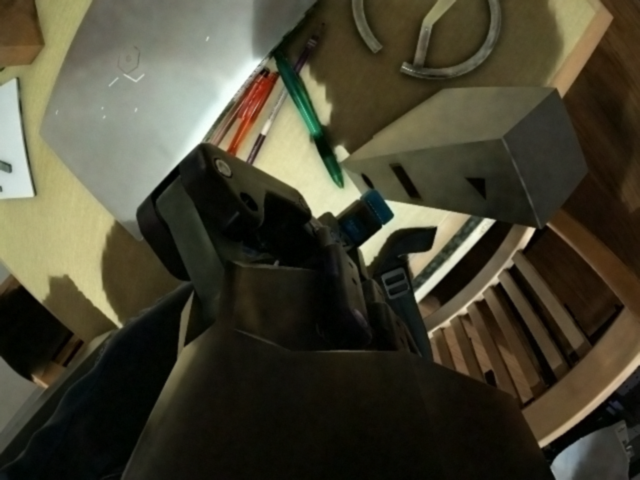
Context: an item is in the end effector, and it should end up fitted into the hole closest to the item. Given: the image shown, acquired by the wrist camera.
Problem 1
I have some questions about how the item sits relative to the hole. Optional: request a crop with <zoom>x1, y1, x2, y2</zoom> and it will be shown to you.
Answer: <zoom>310, 130, 450, 270</zoom>
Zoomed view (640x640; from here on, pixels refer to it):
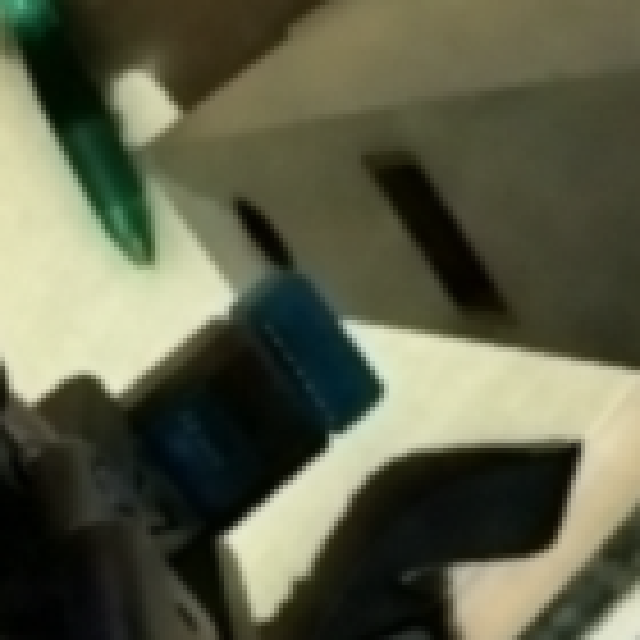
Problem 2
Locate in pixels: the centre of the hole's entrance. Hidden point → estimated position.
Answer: (439, 239)
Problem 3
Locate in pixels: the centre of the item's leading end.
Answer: (333, 329)
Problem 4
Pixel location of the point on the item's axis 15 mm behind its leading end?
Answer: (238, 408)
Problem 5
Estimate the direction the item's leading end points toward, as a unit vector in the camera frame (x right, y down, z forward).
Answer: [0.77, -0.64, 0.04]
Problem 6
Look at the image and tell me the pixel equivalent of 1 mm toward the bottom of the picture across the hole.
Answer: 8.3
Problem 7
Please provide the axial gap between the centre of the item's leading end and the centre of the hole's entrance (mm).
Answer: 17.7
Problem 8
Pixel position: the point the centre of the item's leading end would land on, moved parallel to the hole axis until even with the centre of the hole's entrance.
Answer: (442, 242)
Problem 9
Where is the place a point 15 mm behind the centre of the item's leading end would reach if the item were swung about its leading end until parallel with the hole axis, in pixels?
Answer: (236, 405)
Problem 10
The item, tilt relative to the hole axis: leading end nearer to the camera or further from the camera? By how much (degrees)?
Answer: 0.5° nearer
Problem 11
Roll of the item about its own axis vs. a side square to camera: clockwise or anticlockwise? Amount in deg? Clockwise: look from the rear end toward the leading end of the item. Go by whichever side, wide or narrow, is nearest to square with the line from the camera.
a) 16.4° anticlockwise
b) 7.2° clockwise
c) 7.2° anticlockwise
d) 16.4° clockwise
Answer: d
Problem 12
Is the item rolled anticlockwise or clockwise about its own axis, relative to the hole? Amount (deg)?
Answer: 0.8° anticlockwise
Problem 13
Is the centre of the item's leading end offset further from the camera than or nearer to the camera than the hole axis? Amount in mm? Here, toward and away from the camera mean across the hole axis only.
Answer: 0.1 mm nearer
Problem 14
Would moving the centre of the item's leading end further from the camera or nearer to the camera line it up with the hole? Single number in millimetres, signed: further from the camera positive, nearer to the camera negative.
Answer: +0.1
